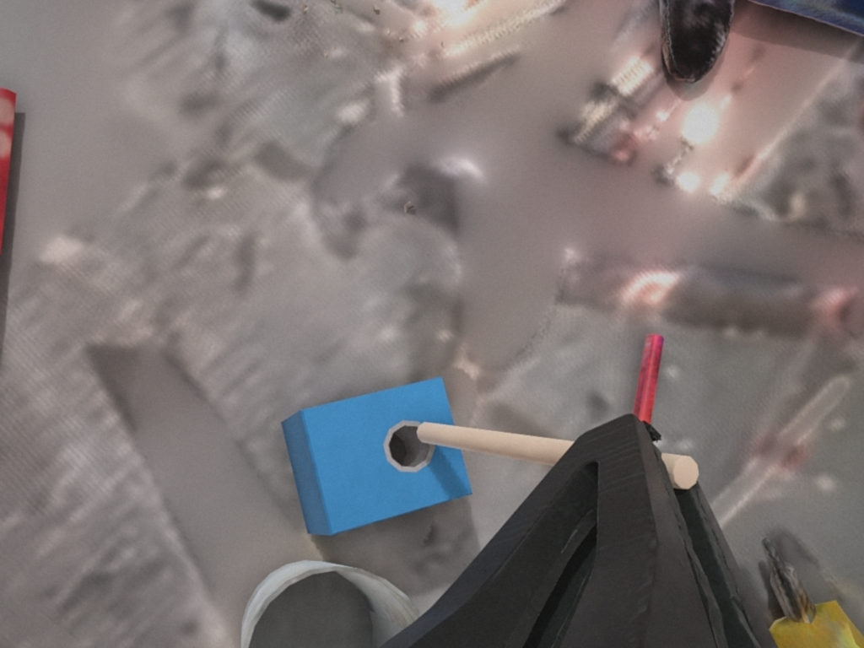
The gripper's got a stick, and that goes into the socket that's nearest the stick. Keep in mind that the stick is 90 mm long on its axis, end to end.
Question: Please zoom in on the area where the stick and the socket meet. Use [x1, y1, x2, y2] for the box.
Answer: [380, 390, 510, 520]
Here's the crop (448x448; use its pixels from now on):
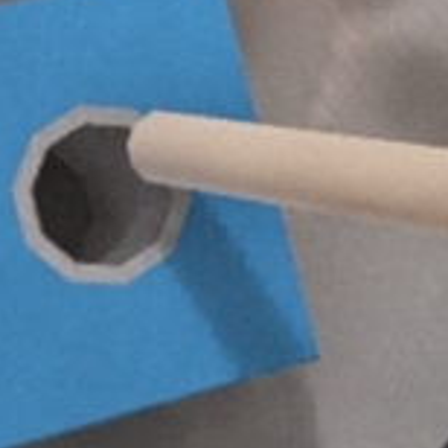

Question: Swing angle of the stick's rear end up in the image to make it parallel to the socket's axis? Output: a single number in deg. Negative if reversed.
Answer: +10

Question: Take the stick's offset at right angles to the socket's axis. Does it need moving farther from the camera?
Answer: No.

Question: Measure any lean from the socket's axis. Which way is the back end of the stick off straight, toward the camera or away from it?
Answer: Away from the camera, by 4°.

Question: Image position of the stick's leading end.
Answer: x=157, y=146

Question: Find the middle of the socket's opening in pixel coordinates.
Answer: x=102, y=194

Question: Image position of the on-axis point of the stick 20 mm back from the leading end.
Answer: x=291, y=167

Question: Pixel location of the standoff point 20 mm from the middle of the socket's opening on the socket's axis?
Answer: x=196, y=170

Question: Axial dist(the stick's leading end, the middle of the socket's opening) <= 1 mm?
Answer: No

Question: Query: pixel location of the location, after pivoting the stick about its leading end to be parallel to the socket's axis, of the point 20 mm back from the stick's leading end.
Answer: x=258, y=117

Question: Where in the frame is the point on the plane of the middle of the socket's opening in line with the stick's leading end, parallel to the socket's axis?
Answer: x=133, y=153
